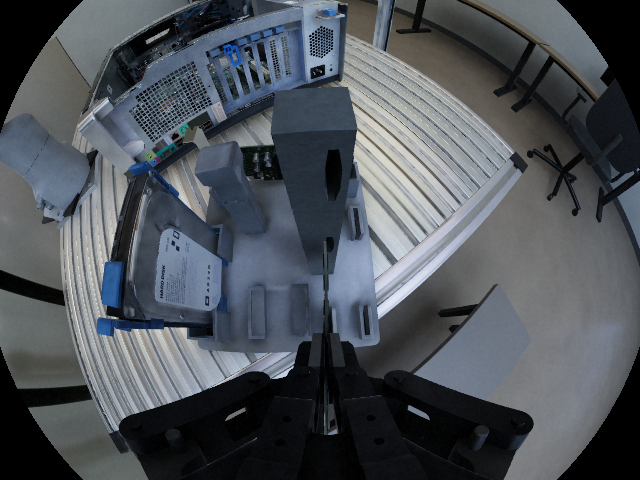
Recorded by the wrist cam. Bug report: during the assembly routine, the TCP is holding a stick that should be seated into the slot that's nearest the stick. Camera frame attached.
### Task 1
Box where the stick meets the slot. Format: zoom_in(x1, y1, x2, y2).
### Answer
zoom_in(250, 190, 470, 410)
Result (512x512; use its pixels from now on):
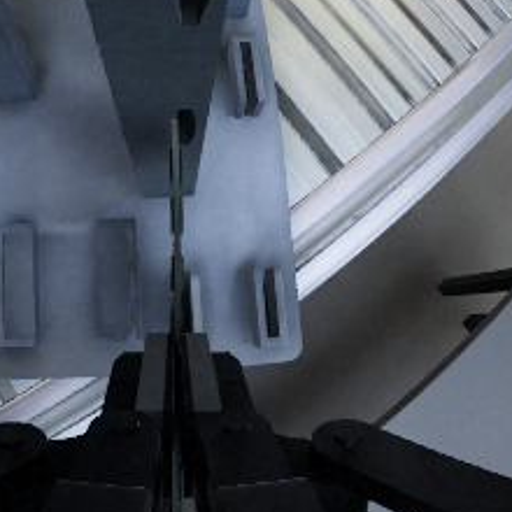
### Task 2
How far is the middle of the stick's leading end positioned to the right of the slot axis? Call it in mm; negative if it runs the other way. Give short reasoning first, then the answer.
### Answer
Leading end at (174, 134), slot at (185, 129)
Gap along the axis ≈ 3.8 mm
Pushed straight in, it lands at (173, 121)
Its miss has a component of 10.8 px to the left
Scale that way ≈ 3.52 px/mm
Offset = 10.8 / 3.52 = 3.1 mm
Answer: -3.1
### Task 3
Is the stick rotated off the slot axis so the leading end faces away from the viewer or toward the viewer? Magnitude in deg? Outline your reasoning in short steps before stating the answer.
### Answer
If it were straight, the stick would be seen about 73° from end-on
It's seen about 74° from end-on
Its rear end leans 74 - 73 = 1° away from the viewer, so its leading end points toward the viewer
Answer: Toward, 1 deg
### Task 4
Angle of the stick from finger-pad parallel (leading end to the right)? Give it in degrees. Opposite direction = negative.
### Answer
0
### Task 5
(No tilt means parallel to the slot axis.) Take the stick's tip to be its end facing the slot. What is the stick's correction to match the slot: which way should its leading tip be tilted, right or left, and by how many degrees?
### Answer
Left, 3 degrees
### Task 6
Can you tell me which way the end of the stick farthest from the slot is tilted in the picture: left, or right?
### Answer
Left
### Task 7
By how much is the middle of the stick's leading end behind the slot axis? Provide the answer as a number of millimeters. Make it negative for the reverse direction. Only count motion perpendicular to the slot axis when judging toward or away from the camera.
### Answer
-7.3
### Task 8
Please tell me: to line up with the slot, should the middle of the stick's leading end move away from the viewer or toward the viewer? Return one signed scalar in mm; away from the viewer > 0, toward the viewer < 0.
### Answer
+7.3
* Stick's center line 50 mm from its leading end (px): (175, 319)
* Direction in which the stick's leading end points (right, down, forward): [0.00, -0.95, 0.30]
